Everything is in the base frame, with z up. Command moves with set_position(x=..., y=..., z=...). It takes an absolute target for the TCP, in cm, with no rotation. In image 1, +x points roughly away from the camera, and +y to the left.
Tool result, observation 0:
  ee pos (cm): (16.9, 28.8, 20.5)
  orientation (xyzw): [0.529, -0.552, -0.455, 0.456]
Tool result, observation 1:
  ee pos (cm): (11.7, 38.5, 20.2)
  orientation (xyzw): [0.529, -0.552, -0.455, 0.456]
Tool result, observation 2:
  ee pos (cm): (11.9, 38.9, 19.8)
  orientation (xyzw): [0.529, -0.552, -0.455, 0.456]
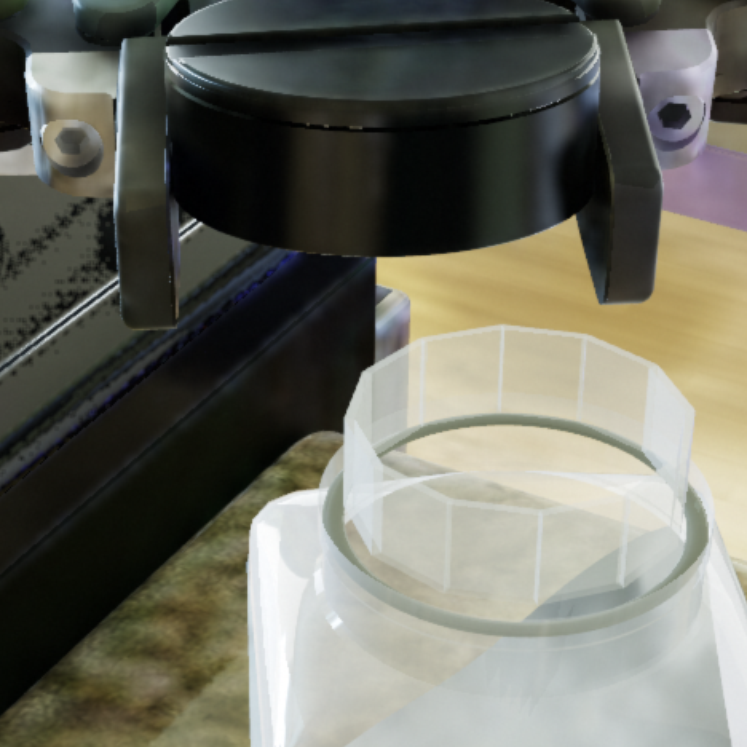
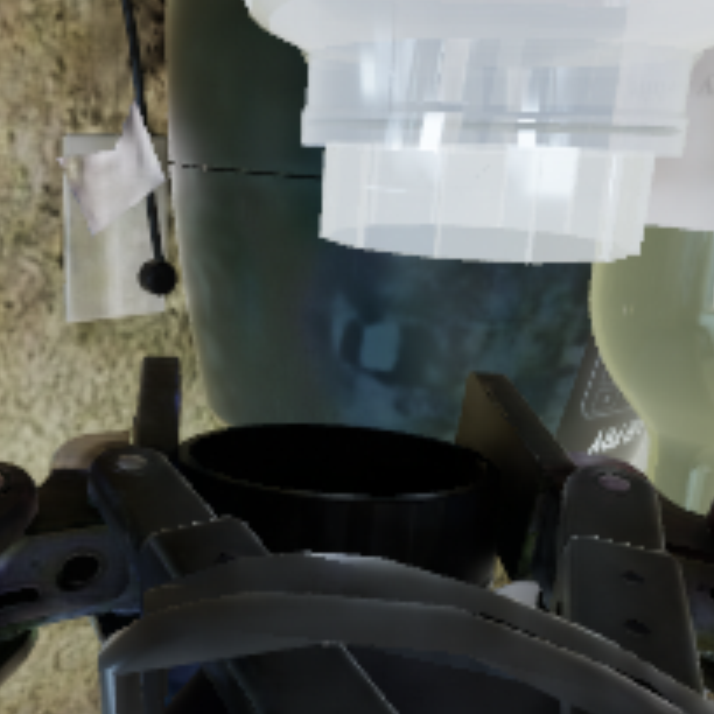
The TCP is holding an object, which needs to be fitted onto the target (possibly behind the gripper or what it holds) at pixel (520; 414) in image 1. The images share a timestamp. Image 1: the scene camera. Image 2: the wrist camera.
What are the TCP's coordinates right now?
(11.9, 38.9, 19.8)

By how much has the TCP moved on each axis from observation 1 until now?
(0.2, 0.4, -0.4)
